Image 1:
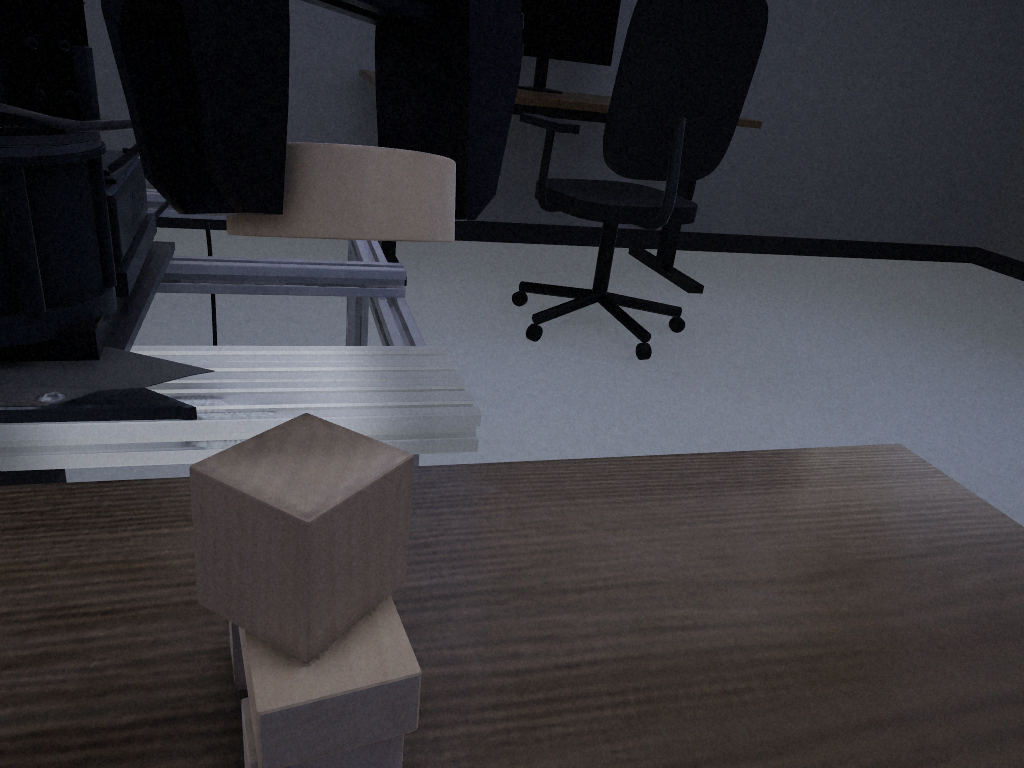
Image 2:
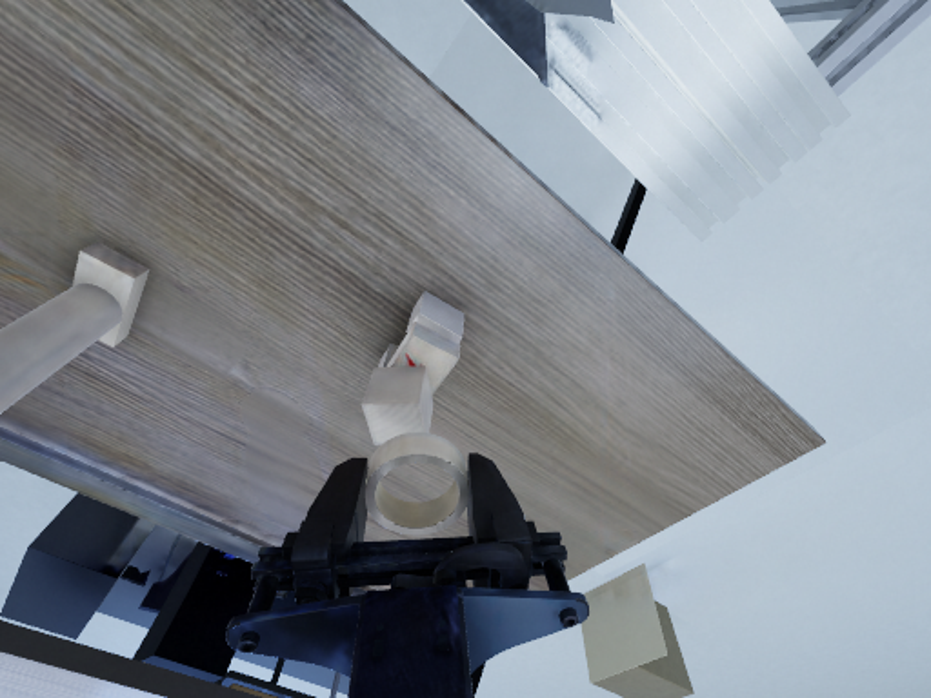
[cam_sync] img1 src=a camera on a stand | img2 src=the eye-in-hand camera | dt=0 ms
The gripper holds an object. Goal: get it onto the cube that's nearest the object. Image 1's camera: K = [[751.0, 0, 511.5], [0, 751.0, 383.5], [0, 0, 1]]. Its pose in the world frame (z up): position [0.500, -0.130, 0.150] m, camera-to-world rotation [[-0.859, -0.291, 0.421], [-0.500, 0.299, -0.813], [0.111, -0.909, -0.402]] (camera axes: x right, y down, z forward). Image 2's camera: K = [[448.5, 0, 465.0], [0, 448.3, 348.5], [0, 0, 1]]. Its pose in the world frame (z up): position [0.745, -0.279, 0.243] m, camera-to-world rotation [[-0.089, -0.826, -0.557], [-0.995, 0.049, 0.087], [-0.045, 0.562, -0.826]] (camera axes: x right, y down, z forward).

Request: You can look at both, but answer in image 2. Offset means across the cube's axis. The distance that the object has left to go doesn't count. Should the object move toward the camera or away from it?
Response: away

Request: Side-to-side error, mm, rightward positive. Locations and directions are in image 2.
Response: 15 mm

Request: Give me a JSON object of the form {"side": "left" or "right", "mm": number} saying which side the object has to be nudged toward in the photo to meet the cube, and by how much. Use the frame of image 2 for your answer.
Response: {"side": "left", "mm": 15}

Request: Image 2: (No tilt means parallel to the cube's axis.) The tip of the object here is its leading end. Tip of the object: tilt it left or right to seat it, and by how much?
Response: Right by 5°

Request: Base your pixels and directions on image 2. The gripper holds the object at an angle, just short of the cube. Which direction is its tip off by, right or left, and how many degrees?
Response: Left, 5 degrees

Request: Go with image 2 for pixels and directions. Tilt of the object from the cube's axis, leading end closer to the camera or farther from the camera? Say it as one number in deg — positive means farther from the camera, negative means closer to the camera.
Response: 12
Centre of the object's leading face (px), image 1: (344, 238)
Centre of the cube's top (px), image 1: (306, 458)
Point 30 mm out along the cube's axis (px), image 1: (307, 306)
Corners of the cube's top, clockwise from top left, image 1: (187, 463), (307, 409), (417, 454), (306, 522)
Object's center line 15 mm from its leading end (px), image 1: (343, 156)
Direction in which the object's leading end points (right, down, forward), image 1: [-0.03, 0.98, 0.19]
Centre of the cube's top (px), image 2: (395, 425)
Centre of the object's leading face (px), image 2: (417, 472)
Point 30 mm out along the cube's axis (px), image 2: (383, 471)
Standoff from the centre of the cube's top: 38 mm
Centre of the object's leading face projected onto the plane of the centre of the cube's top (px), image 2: (427, 412)
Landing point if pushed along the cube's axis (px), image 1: (340, 414)

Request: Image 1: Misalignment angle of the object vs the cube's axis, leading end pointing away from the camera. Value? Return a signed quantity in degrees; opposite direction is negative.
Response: -13

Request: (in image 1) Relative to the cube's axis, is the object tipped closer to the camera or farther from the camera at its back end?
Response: Farther

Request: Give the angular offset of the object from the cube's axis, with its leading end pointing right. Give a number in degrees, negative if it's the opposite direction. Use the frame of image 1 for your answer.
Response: 1

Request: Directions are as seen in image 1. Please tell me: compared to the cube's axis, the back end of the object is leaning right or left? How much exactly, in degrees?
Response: Left, 1°
